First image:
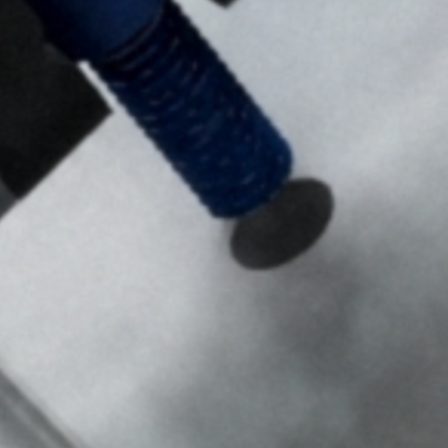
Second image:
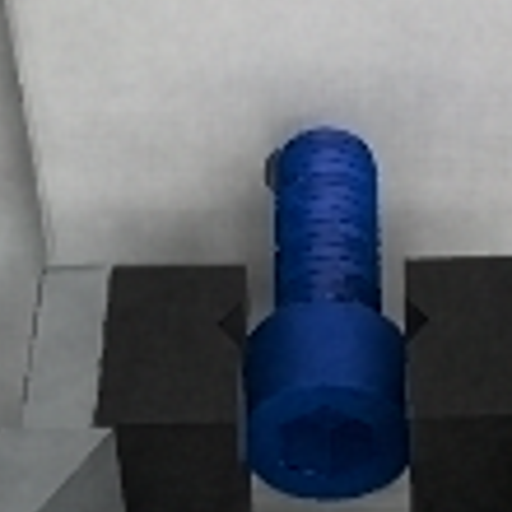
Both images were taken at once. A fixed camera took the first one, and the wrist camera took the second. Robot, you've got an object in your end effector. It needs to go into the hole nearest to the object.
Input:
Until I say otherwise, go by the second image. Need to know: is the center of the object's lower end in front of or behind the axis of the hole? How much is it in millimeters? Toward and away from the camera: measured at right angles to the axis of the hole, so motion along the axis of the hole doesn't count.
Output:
in front, 3.4 mm
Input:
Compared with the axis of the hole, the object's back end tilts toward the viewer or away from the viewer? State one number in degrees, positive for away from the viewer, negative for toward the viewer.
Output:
-3
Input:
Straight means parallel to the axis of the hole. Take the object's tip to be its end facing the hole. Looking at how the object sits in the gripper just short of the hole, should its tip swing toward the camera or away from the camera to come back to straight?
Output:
Its tip should swing 3° toward the camera.
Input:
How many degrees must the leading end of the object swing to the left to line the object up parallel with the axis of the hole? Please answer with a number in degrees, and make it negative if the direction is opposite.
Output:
0
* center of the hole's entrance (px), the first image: [281, 223]
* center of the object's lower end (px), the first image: [252, 182]
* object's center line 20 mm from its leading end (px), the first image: [110, 6]
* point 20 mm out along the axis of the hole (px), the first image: [146, 50]
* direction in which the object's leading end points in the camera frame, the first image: [0.58, 0.65, 0.49]
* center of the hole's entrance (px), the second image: [319, 174]
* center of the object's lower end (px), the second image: [326, 165]
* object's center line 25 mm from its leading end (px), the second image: [327, 409]
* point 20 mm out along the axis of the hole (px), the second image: [321, 369]
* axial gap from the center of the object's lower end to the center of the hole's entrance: 2.2 mm
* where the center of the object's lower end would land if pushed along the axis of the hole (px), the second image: [326, 145]
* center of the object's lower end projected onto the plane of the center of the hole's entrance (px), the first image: [266, 201]
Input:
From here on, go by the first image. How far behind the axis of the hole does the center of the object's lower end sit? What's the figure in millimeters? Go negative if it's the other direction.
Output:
3.4
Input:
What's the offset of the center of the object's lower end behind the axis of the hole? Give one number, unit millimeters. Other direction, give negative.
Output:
3.4
